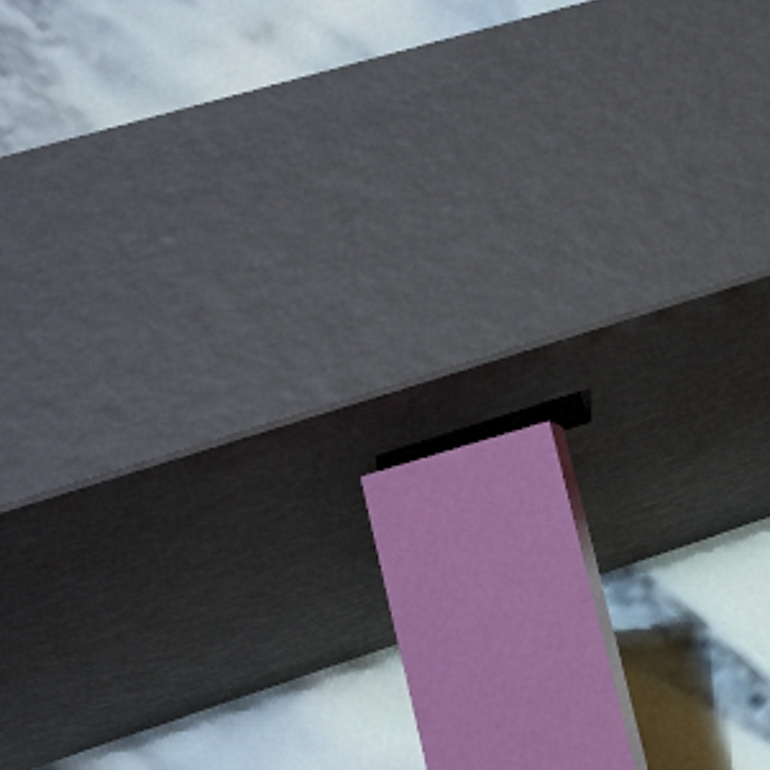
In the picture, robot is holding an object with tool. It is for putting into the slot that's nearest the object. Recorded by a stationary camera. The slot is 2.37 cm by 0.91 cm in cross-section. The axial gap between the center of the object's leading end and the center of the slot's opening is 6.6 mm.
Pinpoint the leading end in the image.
x=462, y=451
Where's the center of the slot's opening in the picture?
x=486, y=438
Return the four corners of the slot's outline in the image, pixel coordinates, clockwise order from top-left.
x=374, y=455, x=592, y=387, x=591, y=422, x=381, y=489
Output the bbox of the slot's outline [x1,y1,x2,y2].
[374, 387, 592, 489]
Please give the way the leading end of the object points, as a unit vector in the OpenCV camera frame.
[-0.26, -0.94, 0.20]
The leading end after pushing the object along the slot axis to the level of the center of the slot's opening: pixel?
x=441, y=394
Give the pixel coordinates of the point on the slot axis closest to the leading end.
x=506, y=493
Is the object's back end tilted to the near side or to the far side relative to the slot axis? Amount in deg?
far side, 12 degrees
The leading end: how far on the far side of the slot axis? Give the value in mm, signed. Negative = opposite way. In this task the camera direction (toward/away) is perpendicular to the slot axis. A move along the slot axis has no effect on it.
-15
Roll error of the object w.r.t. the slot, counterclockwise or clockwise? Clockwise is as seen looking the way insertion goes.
counterclockwise
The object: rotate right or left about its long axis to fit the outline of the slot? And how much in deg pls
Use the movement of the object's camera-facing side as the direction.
right, 20 degrees
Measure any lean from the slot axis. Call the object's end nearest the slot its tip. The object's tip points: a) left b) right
b
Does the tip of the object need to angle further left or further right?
Further left
